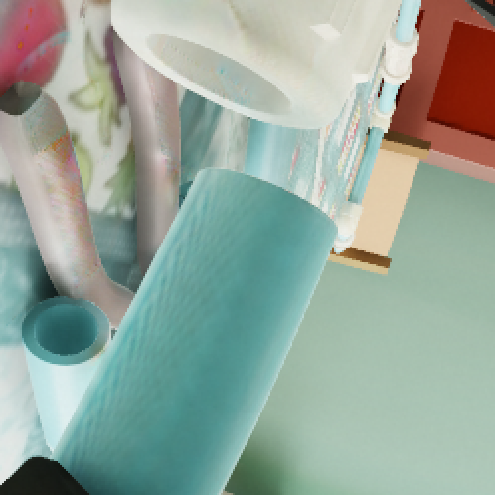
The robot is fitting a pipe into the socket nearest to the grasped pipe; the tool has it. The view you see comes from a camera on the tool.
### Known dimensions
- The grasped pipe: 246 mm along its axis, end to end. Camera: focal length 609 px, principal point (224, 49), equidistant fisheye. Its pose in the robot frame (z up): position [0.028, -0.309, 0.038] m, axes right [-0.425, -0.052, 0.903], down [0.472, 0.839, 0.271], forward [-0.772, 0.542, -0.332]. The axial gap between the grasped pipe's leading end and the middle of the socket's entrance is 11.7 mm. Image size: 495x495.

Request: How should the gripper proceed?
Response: Swing the pipe's rear end 9.8 degrees away from the camera, pivoting on its leading end. Move the pipe 13.6 mm left and 2.8 mm toward the camera. Then slide it straight in.

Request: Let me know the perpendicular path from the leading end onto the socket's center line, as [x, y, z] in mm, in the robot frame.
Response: [3.2, -5.6, -12.3]

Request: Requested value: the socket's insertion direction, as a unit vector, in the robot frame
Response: [-0.81, -0.58, 0.05]

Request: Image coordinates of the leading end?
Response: (270, 198)

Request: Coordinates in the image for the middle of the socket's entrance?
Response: (217, 77)

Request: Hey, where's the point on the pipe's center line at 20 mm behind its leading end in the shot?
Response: (208, 330)

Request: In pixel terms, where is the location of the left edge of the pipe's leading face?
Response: (201, 165)

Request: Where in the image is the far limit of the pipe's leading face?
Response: (257, 213)

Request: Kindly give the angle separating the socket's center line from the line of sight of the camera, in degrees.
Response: 75.6

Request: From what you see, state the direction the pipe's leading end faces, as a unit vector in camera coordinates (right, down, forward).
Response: [0.42, -0.79, 0.45]

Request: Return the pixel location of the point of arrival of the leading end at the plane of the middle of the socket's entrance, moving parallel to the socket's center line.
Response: (304, 122)
